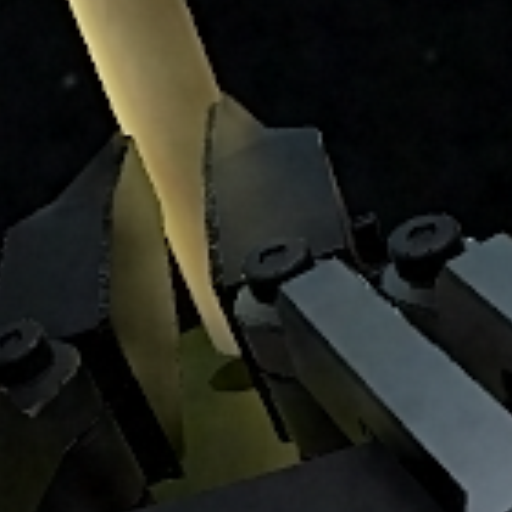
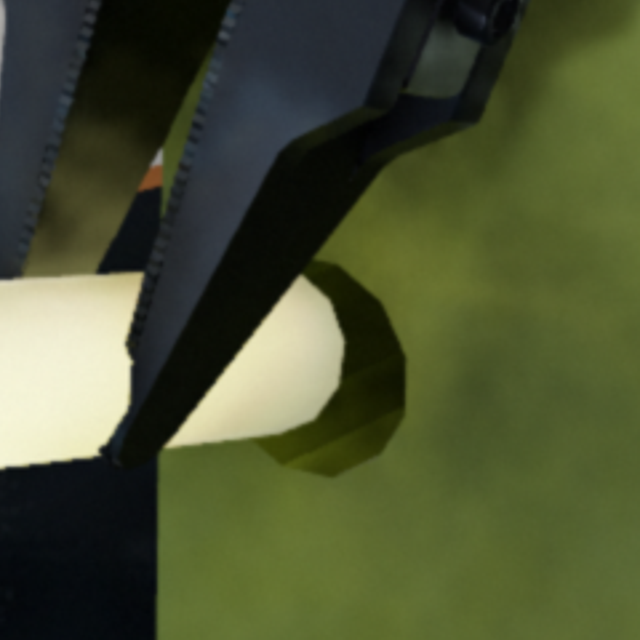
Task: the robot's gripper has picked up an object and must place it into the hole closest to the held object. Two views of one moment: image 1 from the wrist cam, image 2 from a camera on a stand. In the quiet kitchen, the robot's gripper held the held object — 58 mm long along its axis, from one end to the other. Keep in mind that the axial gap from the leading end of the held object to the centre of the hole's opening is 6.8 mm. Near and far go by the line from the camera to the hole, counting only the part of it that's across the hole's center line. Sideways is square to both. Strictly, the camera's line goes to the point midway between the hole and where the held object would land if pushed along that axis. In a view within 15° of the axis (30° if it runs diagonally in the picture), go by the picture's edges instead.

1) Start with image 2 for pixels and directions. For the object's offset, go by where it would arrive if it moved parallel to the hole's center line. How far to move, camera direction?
2 mm away from the camera.
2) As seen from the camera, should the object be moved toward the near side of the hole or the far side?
far
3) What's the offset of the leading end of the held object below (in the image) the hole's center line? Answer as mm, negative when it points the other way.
-3
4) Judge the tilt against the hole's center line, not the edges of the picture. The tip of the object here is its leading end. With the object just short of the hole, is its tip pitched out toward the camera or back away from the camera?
Back away from the camera
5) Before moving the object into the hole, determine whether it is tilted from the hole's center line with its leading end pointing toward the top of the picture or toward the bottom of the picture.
Down
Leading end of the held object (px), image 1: (258, 326)
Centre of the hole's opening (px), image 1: (271, 362)
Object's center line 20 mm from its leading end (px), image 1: (208, 206)
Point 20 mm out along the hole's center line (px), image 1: (223, 236)
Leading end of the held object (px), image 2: (269, 349)
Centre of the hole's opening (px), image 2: (309, 366)
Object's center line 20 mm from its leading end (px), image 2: (148, 360)
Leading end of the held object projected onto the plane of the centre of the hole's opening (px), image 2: (313, 329)
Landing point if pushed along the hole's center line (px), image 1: (274, 368)
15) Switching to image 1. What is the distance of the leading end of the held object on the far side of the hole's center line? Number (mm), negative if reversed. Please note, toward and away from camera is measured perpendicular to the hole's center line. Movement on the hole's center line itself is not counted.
-3
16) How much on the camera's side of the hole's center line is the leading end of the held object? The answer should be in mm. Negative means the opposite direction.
3
